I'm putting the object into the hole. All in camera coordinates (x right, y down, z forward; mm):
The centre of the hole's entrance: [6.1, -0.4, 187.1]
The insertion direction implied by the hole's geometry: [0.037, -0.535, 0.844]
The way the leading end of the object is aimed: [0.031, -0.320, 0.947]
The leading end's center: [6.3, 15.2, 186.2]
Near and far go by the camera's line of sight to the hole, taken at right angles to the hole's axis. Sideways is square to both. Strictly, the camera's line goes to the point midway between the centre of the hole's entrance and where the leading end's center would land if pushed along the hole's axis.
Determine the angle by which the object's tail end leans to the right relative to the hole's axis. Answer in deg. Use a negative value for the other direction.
0

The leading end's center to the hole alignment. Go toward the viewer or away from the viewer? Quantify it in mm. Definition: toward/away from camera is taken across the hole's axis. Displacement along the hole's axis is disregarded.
toward, 12.7 mm

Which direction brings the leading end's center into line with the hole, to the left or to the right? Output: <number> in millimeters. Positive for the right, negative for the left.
-0.6

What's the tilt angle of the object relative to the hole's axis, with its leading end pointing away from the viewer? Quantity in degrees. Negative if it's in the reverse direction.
14
